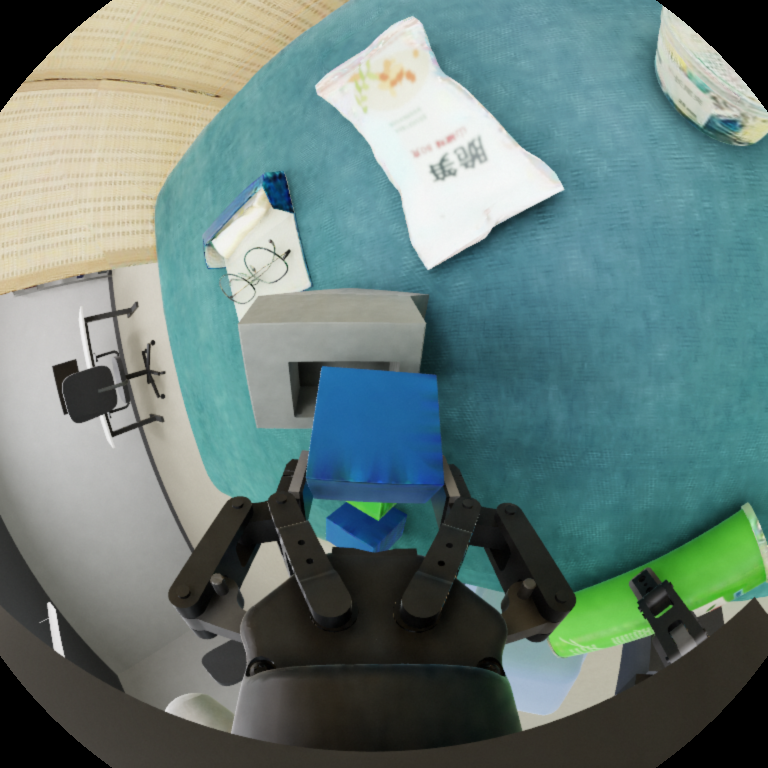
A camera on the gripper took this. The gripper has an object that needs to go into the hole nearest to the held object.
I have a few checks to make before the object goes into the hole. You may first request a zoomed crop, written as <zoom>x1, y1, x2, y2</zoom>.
<zoom>160, 230, 500, 570</zoom>
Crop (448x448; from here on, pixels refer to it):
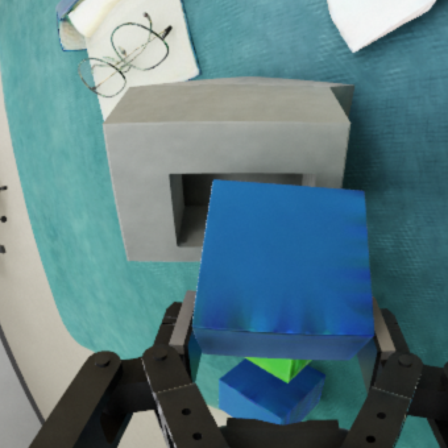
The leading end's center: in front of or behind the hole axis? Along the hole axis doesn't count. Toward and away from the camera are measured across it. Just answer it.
in front
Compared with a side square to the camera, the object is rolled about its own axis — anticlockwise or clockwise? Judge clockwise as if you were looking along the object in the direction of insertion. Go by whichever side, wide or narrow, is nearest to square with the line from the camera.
clockwise
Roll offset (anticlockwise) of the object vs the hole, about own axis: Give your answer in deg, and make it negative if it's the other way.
-2
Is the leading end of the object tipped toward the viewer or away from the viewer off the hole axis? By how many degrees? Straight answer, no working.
toward, 22 deg
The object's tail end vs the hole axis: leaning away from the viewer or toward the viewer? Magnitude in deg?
away, 22 deg
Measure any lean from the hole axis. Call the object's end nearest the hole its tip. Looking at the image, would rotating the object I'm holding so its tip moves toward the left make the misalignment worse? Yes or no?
No
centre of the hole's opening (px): [242, 212]
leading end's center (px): [285, 209]
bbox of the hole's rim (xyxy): [168, 173, 316, 247]
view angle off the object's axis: 57 deg
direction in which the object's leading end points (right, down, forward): [0.01, -0.83, 0.56]
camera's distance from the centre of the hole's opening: 20.7 cm
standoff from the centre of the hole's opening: 14.0 mm
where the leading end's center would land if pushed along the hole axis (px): [282, 193]
